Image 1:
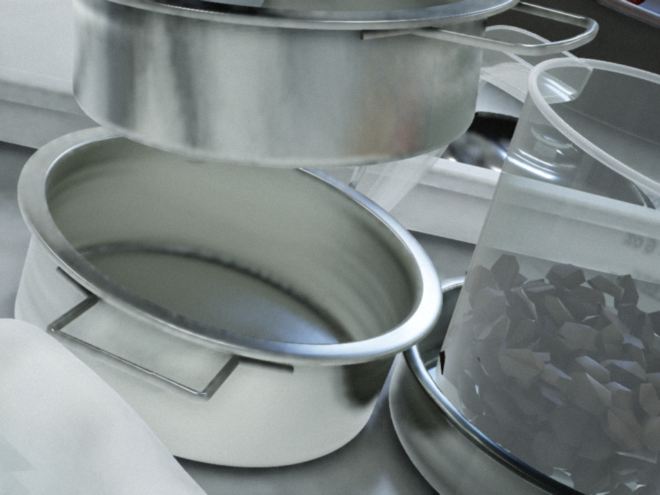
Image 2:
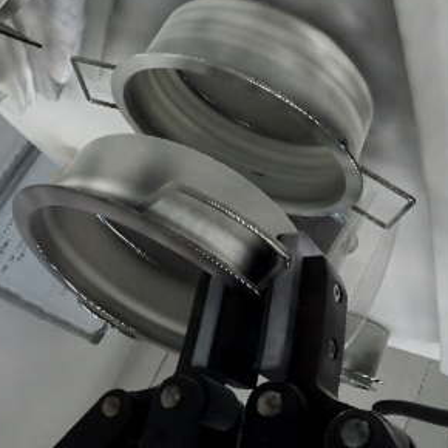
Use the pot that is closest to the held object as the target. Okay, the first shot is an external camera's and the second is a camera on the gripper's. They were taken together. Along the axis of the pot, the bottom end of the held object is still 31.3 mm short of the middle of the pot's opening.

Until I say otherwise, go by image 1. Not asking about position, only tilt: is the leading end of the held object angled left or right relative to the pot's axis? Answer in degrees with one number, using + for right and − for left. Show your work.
Leading end at [275, 102]
20 mm back along its center line: [280, 10]
If it were straight, that would be at [303, 16]
The difference has a component of 23.9 px left
At about 4.85 px/mm, that's 23.9 / 4.85 = 4.9 mm
Its rear end leans asin(4.9 / 20) = 14° that way, so its leading end points right
Final answer: 14
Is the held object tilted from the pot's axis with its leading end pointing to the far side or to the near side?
near side
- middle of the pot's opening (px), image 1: [238, 227]
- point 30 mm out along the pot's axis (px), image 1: [278, 109]
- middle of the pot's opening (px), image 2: [228, 149]
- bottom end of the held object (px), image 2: [187, 224]
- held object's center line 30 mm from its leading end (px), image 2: [144, 298]
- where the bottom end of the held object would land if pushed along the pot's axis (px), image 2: [227, 147]
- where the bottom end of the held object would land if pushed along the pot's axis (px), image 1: [234, 226]
